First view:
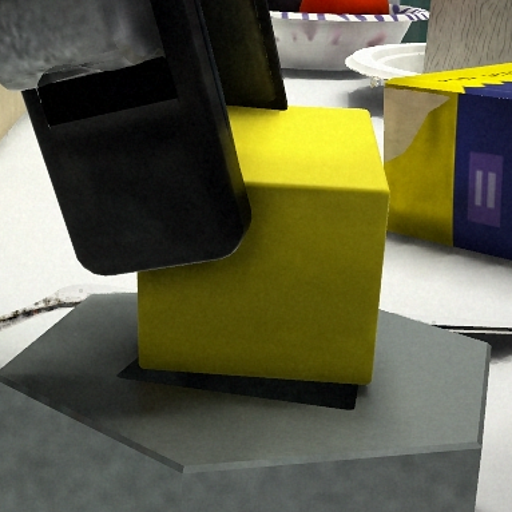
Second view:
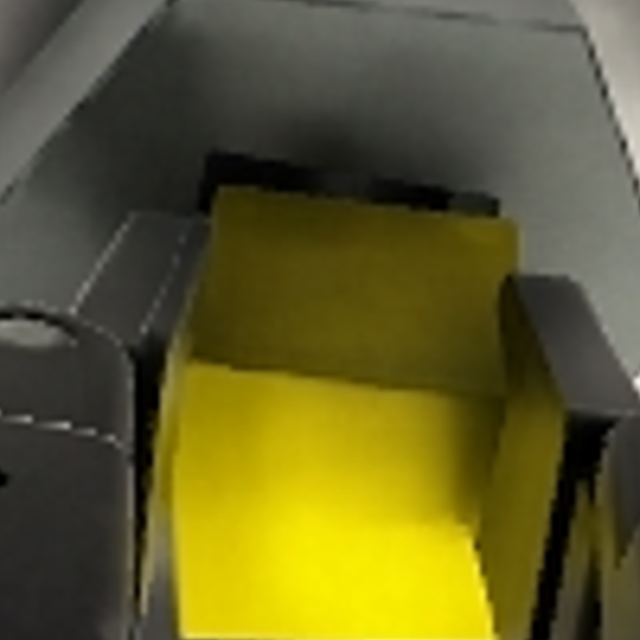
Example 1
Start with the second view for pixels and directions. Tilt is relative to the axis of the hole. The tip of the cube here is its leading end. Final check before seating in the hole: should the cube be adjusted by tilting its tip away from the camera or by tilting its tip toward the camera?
It should be adjusted by tilting its tip 3° toward the camera.
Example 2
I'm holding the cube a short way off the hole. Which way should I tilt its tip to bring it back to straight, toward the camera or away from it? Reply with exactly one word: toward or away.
toward
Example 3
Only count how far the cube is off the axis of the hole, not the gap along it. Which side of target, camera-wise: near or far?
Far.
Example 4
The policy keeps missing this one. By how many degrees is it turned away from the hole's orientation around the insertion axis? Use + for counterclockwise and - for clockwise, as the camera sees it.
9°
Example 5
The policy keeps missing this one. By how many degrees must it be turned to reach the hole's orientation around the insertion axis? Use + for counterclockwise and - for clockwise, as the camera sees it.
-9°
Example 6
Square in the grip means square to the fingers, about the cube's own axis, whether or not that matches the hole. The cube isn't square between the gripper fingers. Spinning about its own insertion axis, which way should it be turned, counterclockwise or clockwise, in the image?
clockwise
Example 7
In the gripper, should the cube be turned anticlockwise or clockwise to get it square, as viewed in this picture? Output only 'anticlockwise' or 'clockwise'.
clockwise
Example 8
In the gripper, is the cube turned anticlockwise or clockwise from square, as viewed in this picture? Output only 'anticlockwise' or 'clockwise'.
anticlockwise
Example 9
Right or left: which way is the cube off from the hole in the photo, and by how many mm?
Right, 2.8 mm
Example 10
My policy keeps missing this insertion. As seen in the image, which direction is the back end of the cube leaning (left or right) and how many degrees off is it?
Left, 12 degrees
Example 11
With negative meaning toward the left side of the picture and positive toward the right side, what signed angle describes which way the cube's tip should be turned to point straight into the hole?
-12°
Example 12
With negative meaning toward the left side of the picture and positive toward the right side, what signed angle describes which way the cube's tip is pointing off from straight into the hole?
+12°
